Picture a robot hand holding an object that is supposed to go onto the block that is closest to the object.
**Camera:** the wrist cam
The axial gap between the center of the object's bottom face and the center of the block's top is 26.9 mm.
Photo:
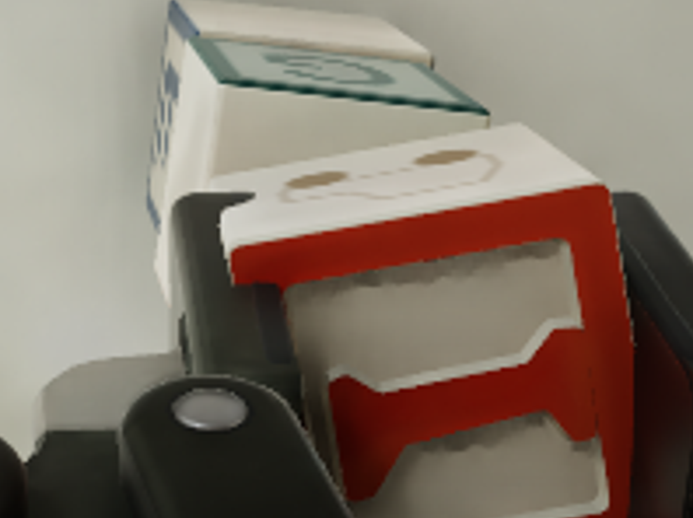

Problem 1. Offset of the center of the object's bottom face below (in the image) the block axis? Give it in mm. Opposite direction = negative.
0
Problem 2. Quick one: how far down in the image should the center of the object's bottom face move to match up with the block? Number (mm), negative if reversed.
0
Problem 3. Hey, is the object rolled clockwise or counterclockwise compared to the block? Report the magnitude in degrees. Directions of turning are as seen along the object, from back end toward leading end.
counterclockwise, 18°
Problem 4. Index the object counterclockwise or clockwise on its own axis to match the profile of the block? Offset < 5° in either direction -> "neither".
clockwise
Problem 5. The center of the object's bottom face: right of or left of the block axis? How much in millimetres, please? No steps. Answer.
0 mm
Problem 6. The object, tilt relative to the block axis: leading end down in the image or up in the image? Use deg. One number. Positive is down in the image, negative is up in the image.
3
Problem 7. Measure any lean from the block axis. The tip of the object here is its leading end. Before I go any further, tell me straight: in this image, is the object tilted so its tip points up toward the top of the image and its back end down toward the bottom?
No
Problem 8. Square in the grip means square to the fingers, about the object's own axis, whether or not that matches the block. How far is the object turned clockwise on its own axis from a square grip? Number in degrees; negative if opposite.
-10
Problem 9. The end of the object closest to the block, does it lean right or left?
It leans right.
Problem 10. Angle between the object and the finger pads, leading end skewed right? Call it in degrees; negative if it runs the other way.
2
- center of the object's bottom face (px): (390, 303)
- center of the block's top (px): (337, 231)
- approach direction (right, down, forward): [-0.06, -0.17, 0.98]
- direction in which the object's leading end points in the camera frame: [0.01, -0.12, 0.99]
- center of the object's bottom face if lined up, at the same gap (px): (393, 306)
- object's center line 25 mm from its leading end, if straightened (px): (459, 396)
